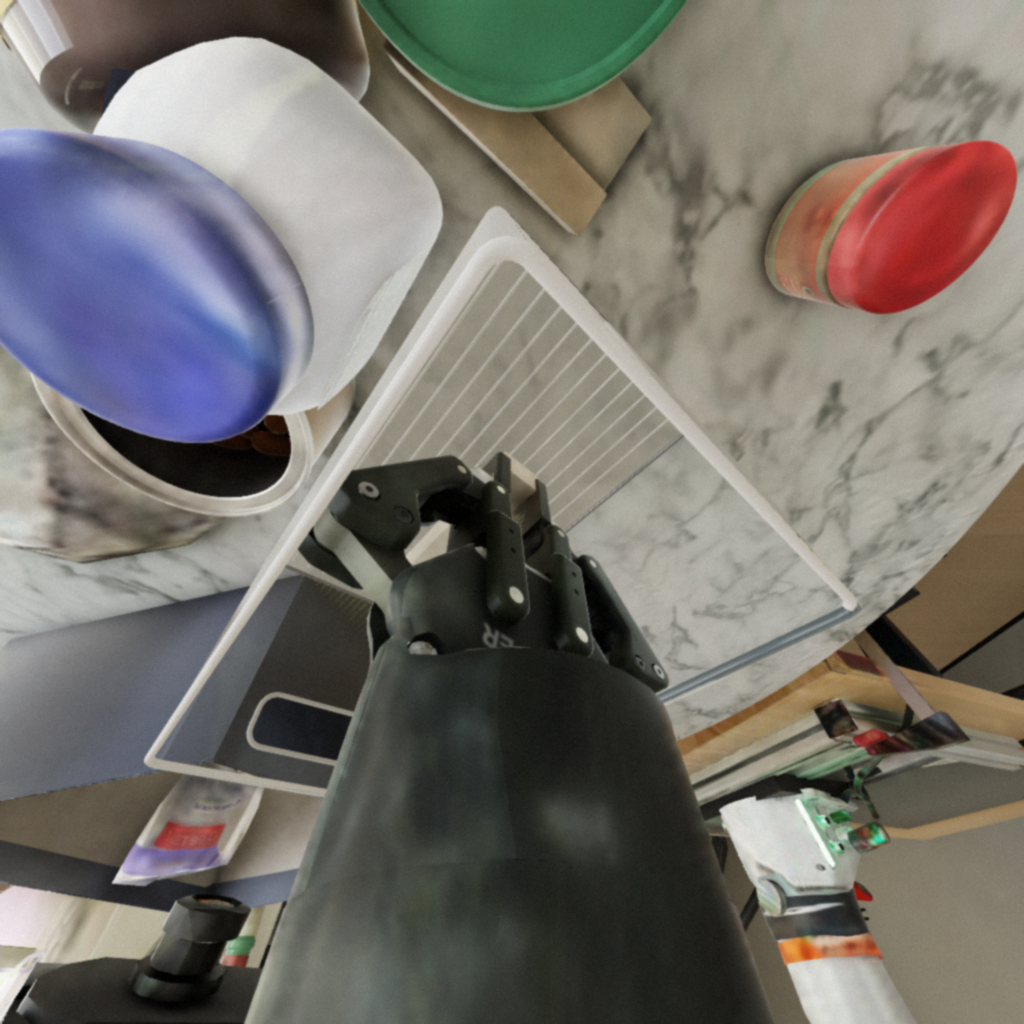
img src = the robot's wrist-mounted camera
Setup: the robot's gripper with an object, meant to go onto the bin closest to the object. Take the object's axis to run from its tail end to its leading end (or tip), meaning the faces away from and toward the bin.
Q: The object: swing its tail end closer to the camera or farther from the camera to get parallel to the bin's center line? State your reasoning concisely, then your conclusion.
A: Leading end at [467, 519]
10 mm back along its center line: [465, 529]
If it were straight, that would be at [466, 530]
The difference has a component of 1.0 px closer to the camera
At about 1.35 px/mm, that's 1.0 / 1.35 = 0.7 mm
Its tail end leans asin(0.7 / 10) = 4° that way, so its leading end points farther from the camera
So: Farther
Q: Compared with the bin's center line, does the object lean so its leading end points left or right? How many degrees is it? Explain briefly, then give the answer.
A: Leading end at [467, 519]
10 mm back along its center line: [465, 529]
If it were straight, that would be at [466, 530]
The difference has a component of 1.0 px left
At about 1.81 px/mm, that's 1.0 / 1.81 = 0.6 mm
Its tail end leans asin(0.6 / 10) = 3° that way, so its leading end points right
So: Right, 3°
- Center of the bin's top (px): [459, 497]
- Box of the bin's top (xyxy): [264, 197, 702, 633]
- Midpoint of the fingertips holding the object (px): [510, 482]
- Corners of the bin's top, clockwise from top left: [494, 197], [702, 420], [443, 633], [264, 559]
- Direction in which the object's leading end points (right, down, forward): [0.00, -0.57, 0.82]
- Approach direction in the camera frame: [-0.04, -0.63, 0.78]
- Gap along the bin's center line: 19.4 mm
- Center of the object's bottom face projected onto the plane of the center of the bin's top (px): [468, 498]
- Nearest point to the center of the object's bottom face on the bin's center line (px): [457, 518]
